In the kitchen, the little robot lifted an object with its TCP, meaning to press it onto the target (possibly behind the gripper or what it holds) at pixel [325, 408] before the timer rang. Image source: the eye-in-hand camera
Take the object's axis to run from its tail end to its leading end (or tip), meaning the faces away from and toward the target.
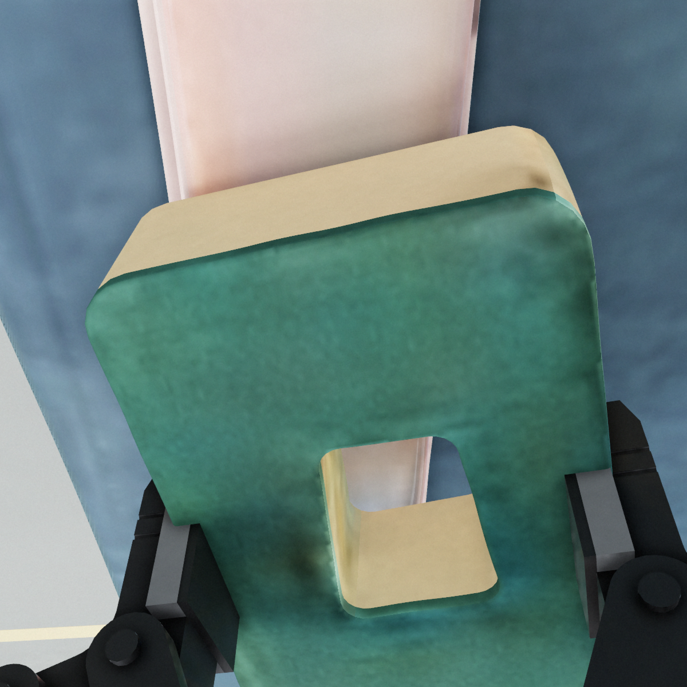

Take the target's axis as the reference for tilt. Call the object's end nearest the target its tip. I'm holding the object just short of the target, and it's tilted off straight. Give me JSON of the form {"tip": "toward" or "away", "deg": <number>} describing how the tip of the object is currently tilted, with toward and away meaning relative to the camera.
{"tip": "away", "deg": 10}

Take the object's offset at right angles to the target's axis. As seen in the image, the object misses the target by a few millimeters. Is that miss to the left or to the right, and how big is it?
To the right, 12.1 mm

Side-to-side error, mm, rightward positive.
12.1 mm

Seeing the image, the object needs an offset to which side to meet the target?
The left

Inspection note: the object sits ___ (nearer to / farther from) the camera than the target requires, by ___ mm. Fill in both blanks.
Nearer to, 3.6 mm

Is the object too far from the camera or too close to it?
Too close to the camera, by 3.6 mm.

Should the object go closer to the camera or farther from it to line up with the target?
Farther

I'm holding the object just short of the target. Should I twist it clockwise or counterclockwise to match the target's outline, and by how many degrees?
Clockwise, 14 degrees.

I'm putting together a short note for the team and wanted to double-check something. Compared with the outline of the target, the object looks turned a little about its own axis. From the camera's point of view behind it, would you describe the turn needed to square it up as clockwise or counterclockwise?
Clockwise

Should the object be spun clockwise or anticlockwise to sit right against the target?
clockwise

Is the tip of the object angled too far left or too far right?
Too far right

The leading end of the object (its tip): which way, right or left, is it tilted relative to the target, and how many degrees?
Right, 6°

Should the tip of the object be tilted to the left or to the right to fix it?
The tip should be tilted to the left.
